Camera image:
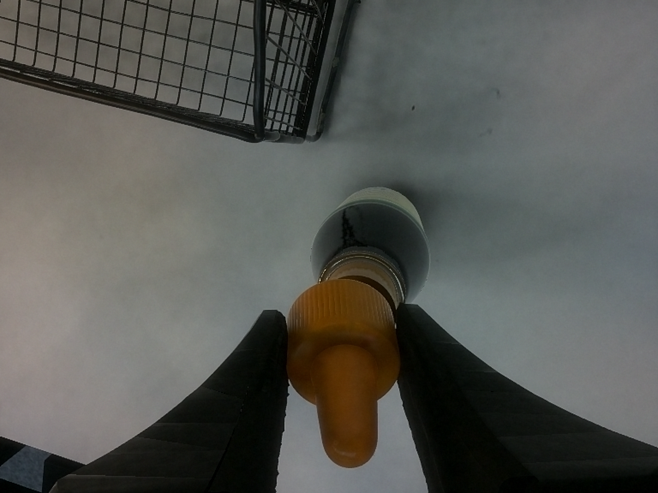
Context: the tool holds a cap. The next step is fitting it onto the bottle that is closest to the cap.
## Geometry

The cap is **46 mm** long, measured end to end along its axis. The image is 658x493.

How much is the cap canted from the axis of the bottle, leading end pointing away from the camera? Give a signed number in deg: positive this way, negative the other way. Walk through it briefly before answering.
Leading end at [340, 323]
30 mm back along its center line: [346, 399]
If it were straight, that would be at [323, 374]
The difference has a component of 19.9 px away from the camera
At about 3.84 px/mm, that's 19.9 / 3.84 = 5.2 mm
Its back end leans asin(5.2 / 30) = 10° that way, so its leading end points toward the camera
Answer: -10
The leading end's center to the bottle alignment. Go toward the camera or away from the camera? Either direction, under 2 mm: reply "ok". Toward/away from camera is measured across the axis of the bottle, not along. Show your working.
Leading end at [340, 323], bottle at [355, 313]
Gap along the axis ≈ 7.7 mm
Pushed straight on, it lands at [343, 314]
Its miss has a component of 3.9 px away from the camera
Scale that way ≈ 2.98 px/mm
Offset = 3.9 / 2.98 = 1.3 mm
Answer: ok
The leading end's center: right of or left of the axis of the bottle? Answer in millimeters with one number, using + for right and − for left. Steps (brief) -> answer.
Leading end at [340, 323], bottle at [355, 313]
Gap along the axis ≈ 7.7 mm
Pushed straight on, it lands at [343, 314]
Its miss has a component of 12.0 px left
Scale that way ≈ 3.2 px/mm
Offset = 12.0 / 3.2 = 3.8 mm
Answer: -3.8
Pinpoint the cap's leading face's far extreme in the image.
[326, 364]
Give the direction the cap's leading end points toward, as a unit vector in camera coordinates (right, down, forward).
[-0.03, -0.43, 0.90]
